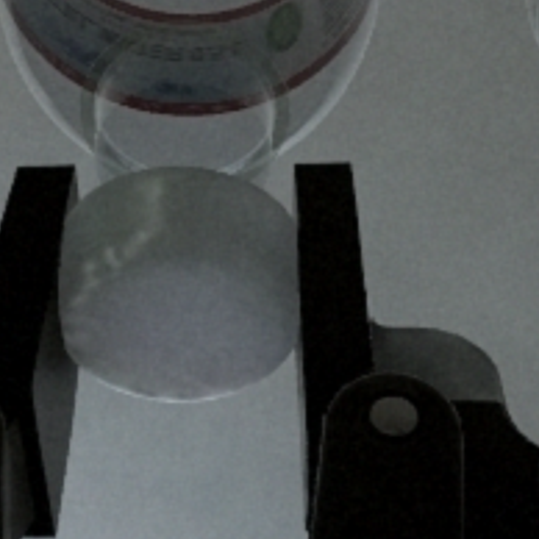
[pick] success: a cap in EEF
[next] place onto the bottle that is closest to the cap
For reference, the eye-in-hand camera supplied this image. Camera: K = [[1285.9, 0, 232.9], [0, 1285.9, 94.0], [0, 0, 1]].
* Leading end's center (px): (180, 252)
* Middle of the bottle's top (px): (182, 158)
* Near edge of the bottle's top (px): (185, 81)
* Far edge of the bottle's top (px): (180, 230)
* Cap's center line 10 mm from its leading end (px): (178, 319)
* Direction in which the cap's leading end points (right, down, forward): [0.00, -0.64, 0.77]
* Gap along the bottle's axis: 15.4 mm
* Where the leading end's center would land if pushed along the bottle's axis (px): (183, 175)

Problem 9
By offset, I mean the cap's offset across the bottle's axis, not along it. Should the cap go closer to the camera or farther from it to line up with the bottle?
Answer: Closer

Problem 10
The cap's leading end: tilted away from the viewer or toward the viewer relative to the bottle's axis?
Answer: Toward

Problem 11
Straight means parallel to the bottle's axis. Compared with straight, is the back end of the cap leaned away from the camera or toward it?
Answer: Away from the camera
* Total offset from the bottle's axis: 2.6 mm
